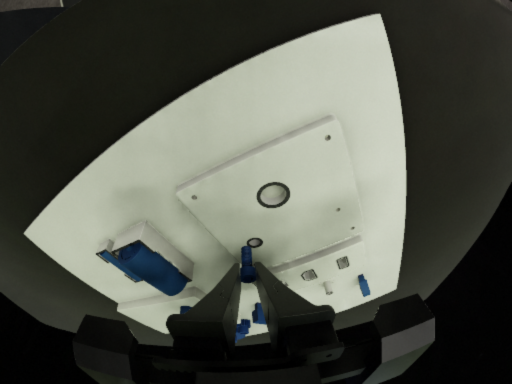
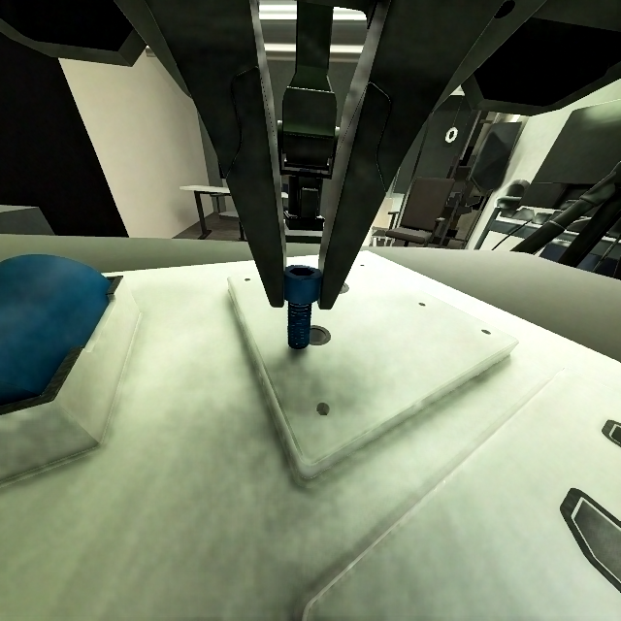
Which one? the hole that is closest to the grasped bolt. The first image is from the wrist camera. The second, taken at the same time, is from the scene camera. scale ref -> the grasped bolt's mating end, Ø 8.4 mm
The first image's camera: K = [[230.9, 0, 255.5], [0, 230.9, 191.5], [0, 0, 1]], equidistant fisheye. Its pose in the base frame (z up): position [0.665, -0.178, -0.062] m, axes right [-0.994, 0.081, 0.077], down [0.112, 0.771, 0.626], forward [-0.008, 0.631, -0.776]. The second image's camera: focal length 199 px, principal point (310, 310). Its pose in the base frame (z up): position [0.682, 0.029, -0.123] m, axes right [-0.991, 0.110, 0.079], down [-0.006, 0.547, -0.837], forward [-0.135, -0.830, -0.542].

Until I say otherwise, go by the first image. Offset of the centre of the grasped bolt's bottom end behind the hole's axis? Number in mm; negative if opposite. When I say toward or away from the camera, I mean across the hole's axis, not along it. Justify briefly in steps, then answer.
The first image: leading end at (246, 248), hole at (254, 242)
The second image: leading end at (298, 342), hole at (315, 334)
Let g be the gap along the axis, d the offset away from the first image's camera, and s the offset to the right in the first image
s ≈ -7.1 mm
In the first image it looks 4.1 mm out along the axis: 0.78 g + 0.62 d + 0.02 s = 4.1
In the second image it looks -3.9 mm out along the axis: 0.77 g - 0.63 d + 0.1 s = -3.9
Solving: g = 0.7 mm, d = 5.9 mm
Answer: 5.9

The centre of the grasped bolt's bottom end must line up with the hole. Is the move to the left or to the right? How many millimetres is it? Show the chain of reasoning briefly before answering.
Leading end at (246, 248), hole at (254, 242)
Gap along the axis ≈ 0.7 mm
Pushed straight in, it lands at (246, 248)
Its miss has a component of 8.8 px to the left
Scale that way ≈ 1.25 px/mm
Offset = 8.8 / 1.25 = 7.0 mm
Answer: right, 7.0 mm

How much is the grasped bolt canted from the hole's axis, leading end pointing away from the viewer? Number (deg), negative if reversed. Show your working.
Leading end at (246, 248)
20 mm back along its center line: (247, 269)
If it were straight, that would be at (247, 269)
The difference has a component of 0.2 px toward the viewer
At about 0.69 px/mm, that's 0.2 / 0.69 = 0.3 mm
Its back end leans asin(0.3 / 20) = 1° that way, so its leading end points away from the viewer
Answer: 1

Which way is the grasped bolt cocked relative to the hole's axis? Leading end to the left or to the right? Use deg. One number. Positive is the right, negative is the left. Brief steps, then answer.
Leading end at (246, 248)
20 mm back along its center line: (247, 269)
If it were straight, that would be at (247, 269)
The difference has a component of 0.0 px to the right
At about 1.33 px/mm, that's 0.0 / 1.33 = 0.0 mm
Its back end leans asin(0.0 / 20) = 0° that way
Answer: 0

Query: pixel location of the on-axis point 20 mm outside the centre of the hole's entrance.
(256, 263)

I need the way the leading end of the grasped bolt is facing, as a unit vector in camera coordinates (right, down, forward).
[-0.08, -0.61, 0.79]

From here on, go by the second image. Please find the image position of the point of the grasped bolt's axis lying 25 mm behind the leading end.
(302, 283)

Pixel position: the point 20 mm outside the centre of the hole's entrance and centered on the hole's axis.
(320, 291)

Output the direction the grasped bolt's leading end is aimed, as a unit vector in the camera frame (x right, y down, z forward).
[-0.08, 0.85, 0.53]

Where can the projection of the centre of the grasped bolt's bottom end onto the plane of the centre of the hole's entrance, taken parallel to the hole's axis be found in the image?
(298, 344)
